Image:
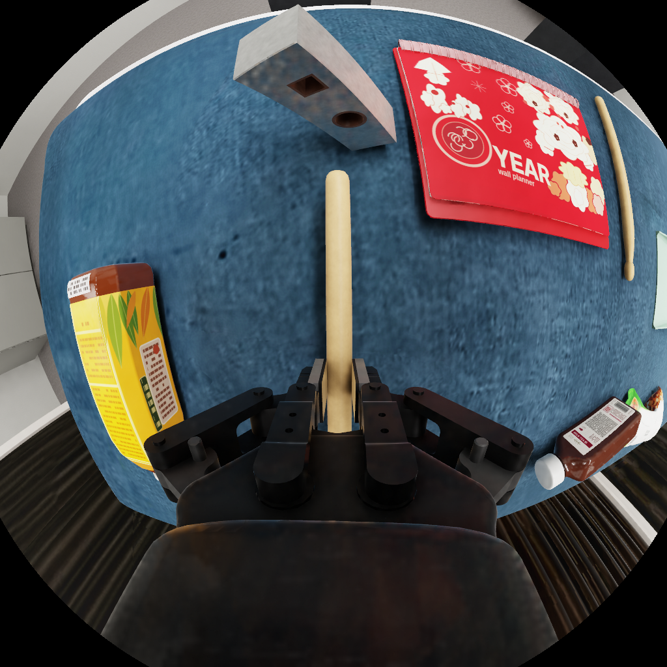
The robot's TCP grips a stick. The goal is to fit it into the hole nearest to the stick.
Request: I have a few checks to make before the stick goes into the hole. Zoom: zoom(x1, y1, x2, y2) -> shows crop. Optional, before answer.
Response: zoom(240, 70, 440, 270)
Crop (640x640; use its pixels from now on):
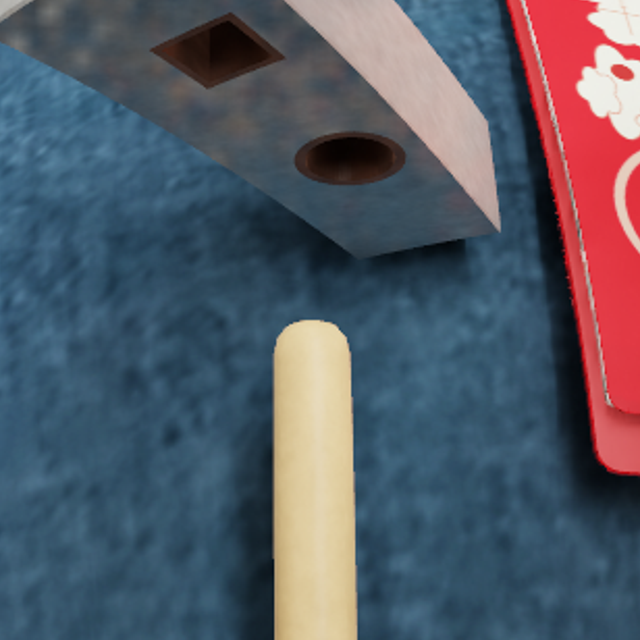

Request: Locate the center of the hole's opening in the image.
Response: (350,159)

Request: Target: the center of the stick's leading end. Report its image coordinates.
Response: (311,324)

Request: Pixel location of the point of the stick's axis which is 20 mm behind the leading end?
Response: (313,429)

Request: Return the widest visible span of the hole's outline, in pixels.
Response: 90

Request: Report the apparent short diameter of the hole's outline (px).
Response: 43

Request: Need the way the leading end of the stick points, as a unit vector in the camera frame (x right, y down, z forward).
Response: [-0.01, -0.97, -0.24]

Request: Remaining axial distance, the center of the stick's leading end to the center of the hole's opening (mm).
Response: 30.1 mm

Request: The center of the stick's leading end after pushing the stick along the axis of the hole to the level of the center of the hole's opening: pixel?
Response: (304,183)

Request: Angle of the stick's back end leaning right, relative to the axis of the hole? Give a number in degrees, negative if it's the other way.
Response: -1

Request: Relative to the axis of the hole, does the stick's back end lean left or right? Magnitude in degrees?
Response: 1 deg left

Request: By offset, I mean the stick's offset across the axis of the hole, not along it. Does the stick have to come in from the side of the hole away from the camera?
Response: Yes

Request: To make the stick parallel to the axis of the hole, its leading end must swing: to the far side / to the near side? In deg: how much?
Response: 0 deg

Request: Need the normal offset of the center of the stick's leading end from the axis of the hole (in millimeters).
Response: 11.7
